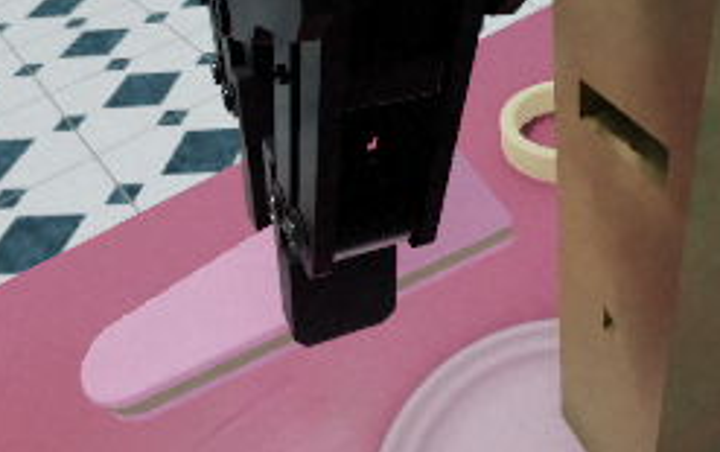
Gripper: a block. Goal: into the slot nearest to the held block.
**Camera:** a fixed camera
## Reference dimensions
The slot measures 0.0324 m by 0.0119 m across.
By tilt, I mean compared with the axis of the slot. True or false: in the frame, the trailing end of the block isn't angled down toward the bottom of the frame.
False
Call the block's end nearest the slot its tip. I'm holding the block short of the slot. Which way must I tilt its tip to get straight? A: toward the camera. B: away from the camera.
B
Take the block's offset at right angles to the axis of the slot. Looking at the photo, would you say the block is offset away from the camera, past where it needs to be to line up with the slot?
No
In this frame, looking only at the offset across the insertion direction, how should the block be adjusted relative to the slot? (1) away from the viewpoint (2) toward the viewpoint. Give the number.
1
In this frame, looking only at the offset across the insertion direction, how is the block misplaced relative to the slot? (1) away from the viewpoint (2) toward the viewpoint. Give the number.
2
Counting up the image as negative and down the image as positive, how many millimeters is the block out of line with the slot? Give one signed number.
-2.2 mm
